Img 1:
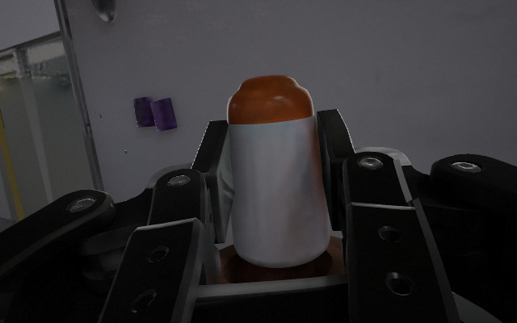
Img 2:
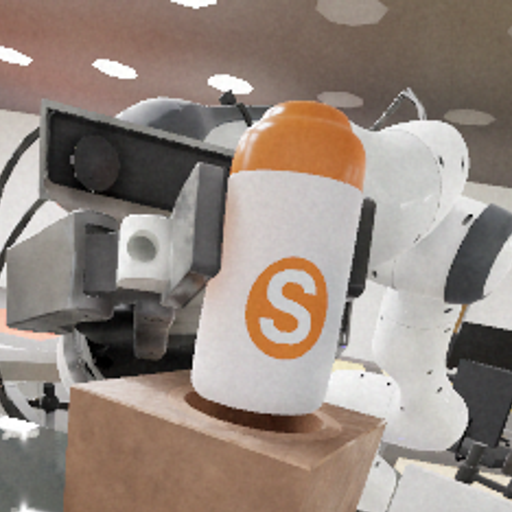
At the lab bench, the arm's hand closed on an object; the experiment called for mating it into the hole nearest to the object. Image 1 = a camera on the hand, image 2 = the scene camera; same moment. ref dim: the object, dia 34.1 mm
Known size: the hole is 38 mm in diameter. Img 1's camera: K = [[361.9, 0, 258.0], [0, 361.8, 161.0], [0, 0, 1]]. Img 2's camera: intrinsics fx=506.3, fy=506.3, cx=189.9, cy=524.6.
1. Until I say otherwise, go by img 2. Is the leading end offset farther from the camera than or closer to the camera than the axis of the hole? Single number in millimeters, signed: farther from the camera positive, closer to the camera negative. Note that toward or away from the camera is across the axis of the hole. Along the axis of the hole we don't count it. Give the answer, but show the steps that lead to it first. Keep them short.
Img 2: leading end at (255, 401), hole at (253, 409)
Img 1: leading end at (282, 248), hole at (277, 262)
Let g be the gap along the axis, d the offset away from img 2's camera, and s the offset to the right in img 2
s ≈ -0.2 mm
In img 2 it looks 2.1 mm out along the axis: 0.97 g + 0.23 d = 2.1
In img 1 it looks 4.9 mm out along the axis: 0.91 g - 0.38 d + 0.19 s = 4.9
Solving: g = 3.3 mm, d = -5.0 mm
Final answer: -5.0

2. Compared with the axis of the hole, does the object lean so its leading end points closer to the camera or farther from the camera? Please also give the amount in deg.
2° closer
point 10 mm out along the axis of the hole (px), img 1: (274, 235)
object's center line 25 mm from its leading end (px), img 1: (276, 181)
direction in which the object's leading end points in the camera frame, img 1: [0.10, 0.97, 0.21]
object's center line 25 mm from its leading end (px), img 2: (274, 295)
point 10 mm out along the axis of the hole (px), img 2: (262, 371)
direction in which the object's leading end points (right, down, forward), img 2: [-0.13, 0.90, 0.42]
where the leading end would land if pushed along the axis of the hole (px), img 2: (252, 413)
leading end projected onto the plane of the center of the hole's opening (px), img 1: (283, 256)

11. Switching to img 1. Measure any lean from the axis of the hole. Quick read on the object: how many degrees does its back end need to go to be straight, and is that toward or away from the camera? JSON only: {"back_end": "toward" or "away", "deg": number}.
{"back_end": "away", "deg": 3}

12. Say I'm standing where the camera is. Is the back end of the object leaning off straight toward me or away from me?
Toward

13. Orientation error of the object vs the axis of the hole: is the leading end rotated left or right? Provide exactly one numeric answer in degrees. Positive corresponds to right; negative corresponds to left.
-1

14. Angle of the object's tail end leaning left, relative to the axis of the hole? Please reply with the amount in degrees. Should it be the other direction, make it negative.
-1
